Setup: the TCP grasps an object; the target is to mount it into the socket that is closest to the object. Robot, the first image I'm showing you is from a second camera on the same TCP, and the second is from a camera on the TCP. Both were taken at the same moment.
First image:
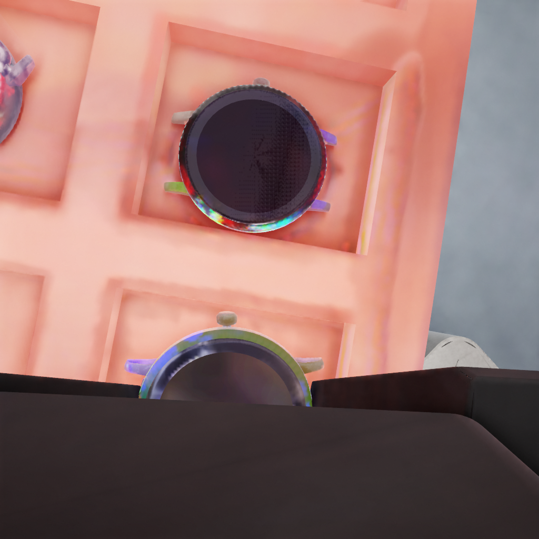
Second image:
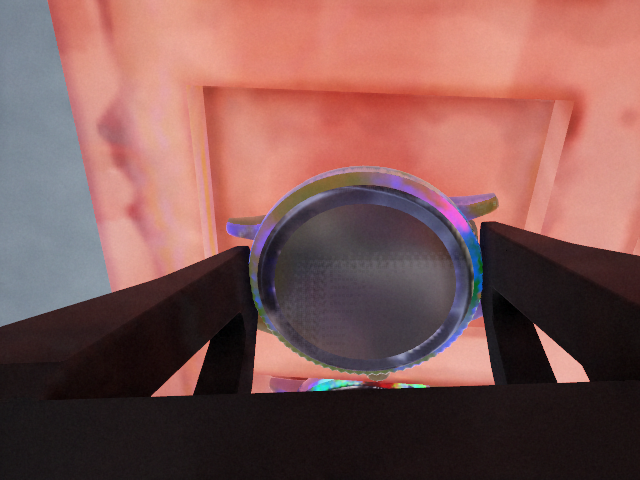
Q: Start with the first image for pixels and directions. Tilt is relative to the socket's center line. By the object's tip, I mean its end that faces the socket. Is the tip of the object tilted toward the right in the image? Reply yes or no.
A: yes

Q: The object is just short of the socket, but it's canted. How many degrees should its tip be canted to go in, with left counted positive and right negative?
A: +2°

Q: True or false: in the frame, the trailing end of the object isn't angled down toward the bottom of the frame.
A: False

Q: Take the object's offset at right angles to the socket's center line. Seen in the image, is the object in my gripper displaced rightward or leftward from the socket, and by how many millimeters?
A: Rightward, 0.7 mm

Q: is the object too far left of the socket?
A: no

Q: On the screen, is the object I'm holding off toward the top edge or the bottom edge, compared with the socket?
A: top

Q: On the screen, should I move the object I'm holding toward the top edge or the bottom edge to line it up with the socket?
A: bottom
